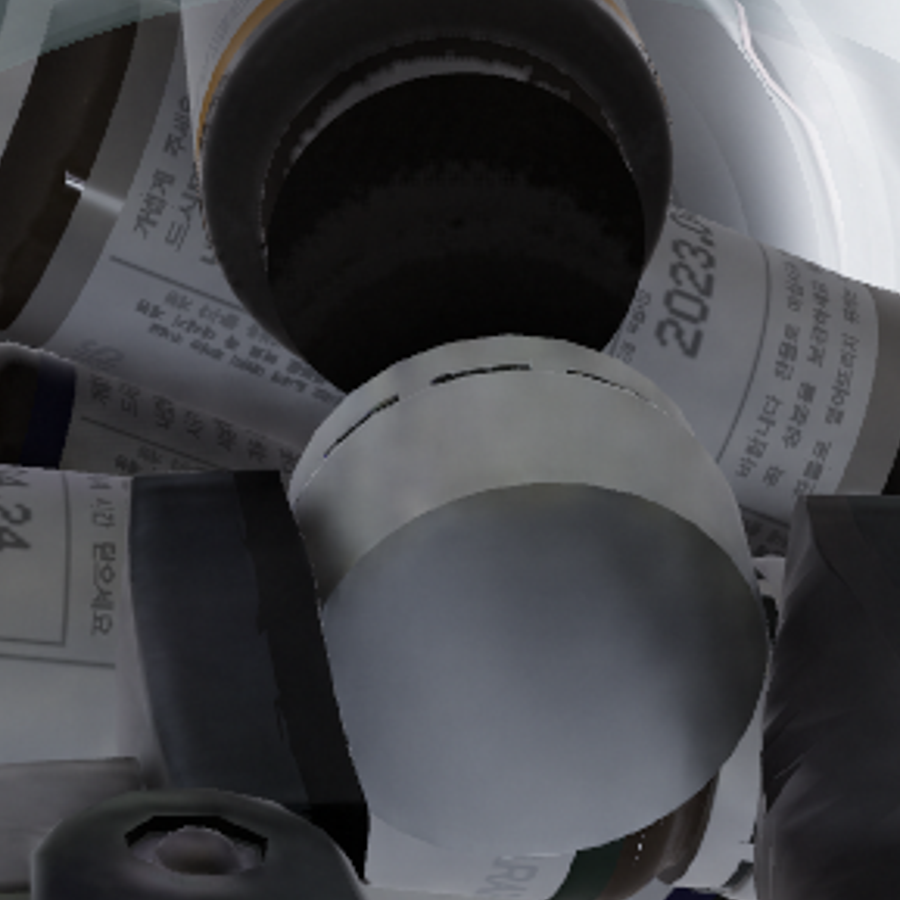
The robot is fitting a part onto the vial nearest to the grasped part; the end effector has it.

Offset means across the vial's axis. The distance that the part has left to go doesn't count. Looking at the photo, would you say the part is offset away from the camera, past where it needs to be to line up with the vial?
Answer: Yes
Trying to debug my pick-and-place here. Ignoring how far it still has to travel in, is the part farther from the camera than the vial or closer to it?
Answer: Farther
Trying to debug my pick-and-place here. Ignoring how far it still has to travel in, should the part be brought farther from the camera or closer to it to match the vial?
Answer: Closer
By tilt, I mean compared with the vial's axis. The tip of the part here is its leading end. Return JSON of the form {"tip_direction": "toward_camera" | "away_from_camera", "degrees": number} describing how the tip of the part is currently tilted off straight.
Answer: {"tip_direction": "toward_camera", "degrees": 7}
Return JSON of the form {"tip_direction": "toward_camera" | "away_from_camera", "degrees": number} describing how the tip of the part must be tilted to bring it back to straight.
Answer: {"tip_direction": "away_from_camera", "degrees": 7}
